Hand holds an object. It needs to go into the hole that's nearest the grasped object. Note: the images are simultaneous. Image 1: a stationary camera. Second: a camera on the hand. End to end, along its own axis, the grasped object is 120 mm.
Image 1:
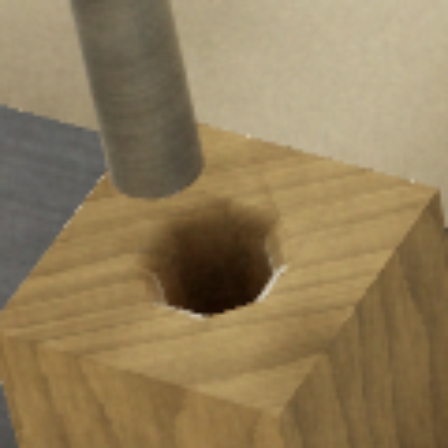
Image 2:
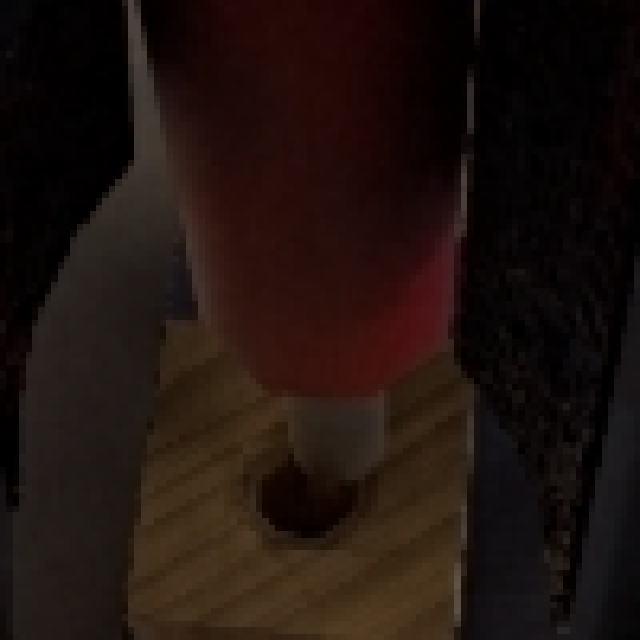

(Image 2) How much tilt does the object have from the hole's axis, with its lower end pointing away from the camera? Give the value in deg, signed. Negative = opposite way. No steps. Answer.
+2

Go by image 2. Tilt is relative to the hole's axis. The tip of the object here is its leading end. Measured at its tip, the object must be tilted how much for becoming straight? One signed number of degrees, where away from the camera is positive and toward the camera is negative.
-2°

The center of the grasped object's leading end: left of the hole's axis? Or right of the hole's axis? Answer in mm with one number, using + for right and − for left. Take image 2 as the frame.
+3.5

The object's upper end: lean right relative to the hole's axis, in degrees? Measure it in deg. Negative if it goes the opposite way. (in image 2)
+1
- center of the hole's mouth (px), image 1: (213, 257)
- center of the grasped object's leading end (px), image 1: (158, 171)
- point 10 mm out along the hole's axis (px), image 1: (196, 176)
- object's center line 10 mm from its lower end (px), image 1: (138, 85)
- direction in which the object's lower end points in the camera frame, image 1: [0.19, 0.64, 0.74]
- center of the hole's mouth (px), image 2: (304, 478)
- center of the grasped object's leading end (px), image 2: (337, 439)
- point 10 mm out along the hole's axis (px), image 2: (298, 445)
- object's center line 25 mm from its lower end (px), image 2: (332, 350)
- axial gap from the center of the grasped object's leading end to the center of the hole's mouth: 10.2 mm
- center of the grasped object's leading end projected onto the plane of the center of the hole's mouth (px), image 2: (341, 473)
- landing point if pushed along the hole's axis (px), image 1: (176, 254)
